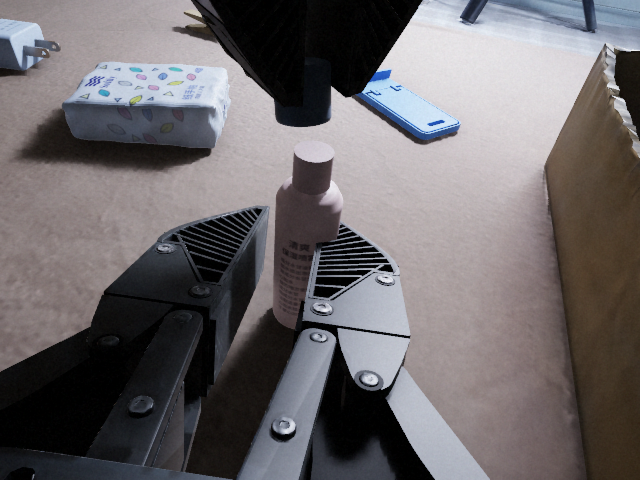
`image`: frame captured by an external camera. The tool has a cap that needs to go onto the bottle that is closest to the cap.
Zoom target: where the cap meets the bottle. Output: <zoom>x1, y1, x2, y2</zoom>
<zoom>240, 70, 370, 200</zoom>
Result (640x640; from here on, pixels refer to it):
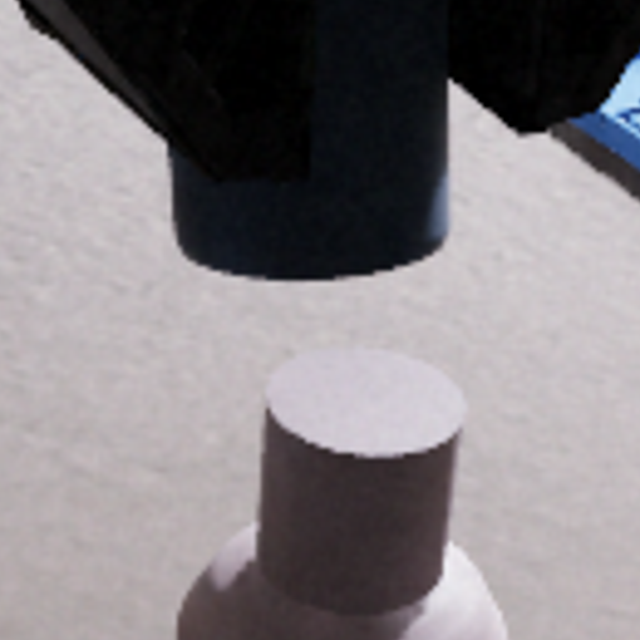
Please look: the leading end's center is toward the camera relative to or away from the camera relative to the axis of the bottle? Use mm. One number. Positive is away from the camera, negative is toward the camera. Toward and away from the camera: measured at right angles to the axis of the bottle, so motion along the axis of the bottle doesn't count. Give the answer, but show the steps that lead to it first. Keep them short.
Leading end at (313, 247), bottle at (366, 398)
Gap along the axis ≈ 8.3 mm
Pushed straight on, it lands at (304, 378)
Its miss has a component of 15.0 px away from the camera
Scale that way ≈ 9.22 px/mm
Offset = 15.0 / 9.22 = 1.6 mm
Answer: 1.6
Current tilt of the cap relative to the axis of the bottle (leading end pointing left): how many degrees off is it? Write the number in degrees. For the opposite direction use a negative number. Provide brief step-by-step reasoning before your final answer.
Leading end at (313, 247)
10 mm back along its center line: (305, 57)
If it were straight, that would be at (326, 71)
The difference has a component of 22.5 px left
At about 19.14 px/mm, that's 22.5 / 19.14 = 1.2 mm
Its tail end leans asin(1.2 / 10) = 7° that way, so its leading end points right
Answer: -7
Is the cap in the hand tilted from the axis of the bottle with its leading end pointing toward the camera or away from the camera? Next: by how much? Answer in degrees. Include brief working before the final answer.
If it were straight, the cap would be seen about 62° from end-on
It's seen about 75° from end-on
Its tail end leans 75 - 62 = 13° away from the camera, so its leading end points toward the camera
Answer: Toward, 13 deg
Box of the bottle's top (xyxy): [266, 347, 465, 454]
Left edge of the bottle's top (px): (264, 389)
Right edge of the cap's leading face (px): (451, 244)
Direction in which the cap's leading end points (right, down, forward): [0.03, 0.86, 0.50]
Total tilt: 14 deg
